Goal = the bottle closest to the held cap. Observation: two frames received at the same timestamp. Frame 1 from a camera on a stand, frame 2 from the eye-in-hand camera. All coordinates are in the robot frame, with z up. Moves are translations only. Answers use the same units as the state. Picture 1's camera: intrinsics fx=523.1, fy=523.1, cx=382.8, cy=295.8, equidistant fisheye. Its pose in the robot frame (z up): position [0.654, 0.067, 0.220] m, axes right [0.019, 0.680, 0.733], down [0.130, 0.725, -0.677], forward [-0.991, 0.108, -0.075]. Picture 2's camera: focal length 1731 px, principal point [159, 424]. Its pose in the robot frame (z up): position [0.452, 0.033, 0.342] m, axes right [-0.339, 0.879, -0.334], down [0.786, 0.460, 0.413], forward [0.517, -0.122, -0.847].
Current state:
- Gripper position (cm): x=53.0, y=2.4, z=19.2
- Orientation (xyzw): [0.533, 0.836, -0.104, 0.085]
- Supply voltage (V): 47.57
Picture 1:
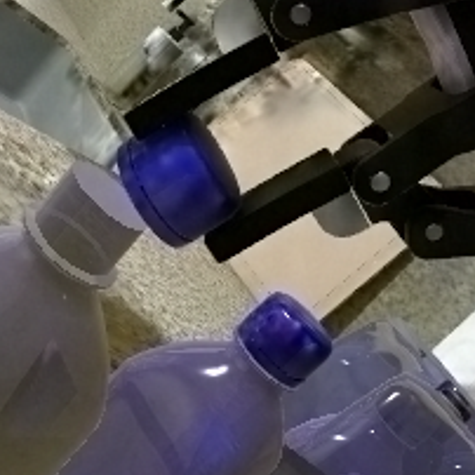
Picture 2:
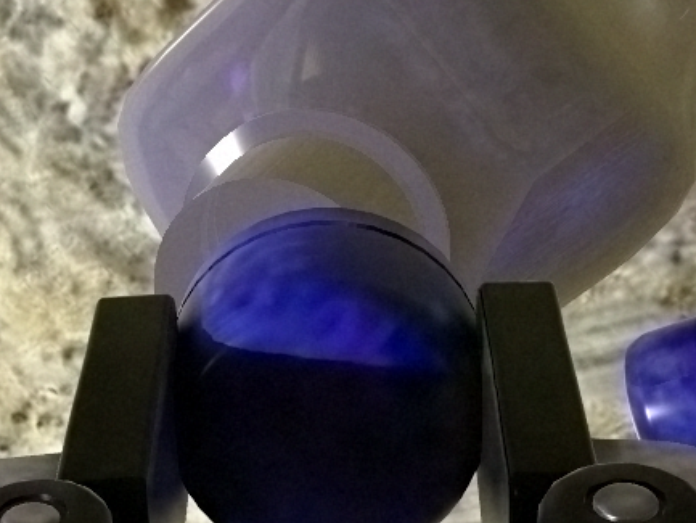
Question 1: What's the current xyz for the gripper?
x=53.0, y=2.4, z=19.2
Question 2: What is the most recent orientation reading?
[0.533, 0.836, -0.104, 0.085]
